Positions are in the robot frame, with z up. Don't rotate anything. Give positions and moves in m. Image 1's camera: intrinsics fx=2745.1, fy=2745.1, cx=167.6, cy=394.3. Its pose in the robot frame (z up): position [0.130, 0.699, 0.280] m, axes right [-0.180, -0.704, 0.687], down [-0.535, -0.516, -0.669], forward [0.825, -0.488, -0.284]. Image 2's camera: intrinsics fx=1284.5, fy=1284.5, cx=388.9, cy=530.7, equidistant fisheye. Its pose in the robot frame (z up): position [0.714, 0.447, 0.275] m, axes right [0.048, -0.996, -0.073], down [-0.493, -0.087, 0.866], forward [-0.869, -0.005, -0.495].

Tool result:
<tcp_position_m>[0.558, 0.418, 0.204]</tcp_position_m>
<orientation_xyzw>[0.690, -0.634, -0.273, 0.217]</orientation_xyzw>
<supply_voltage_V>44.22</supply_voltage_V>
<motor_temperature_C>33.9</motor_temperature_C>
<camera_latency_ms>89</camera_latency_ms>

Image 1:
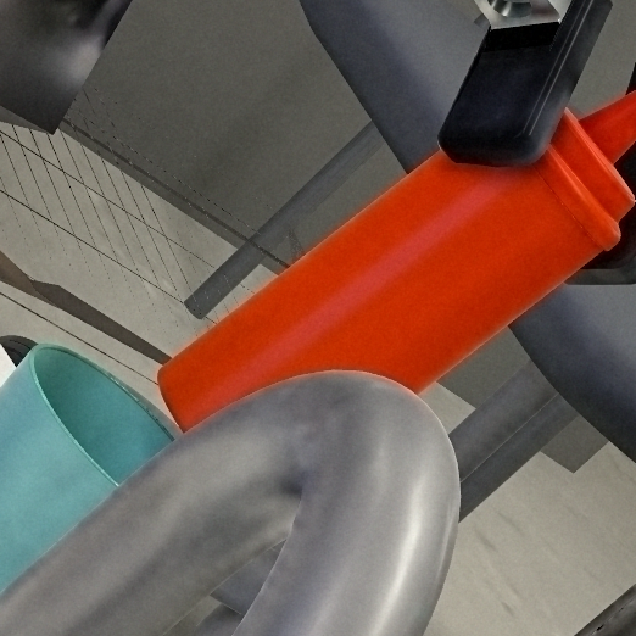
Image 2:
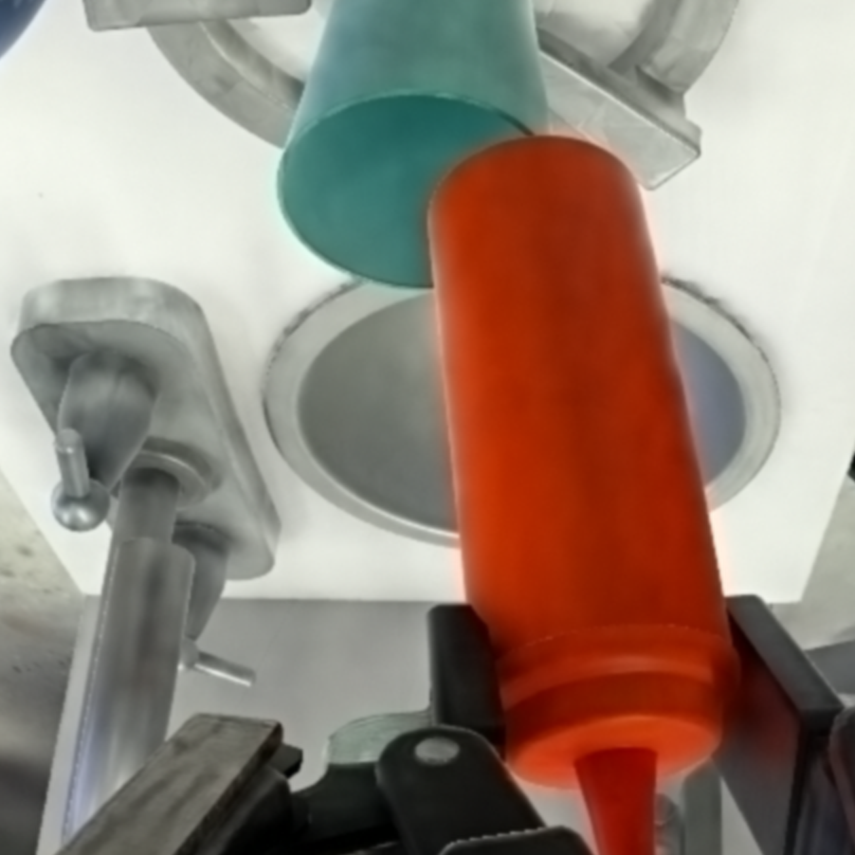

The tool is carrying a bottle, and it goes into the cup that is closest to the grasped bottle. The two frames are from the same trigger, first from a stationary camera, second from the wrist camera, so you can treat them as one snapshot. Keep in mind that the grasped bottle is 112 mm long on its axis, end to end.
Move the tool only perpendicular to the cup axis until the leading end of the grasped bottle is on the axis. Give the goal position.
[0.551, 0.437, 0.204]
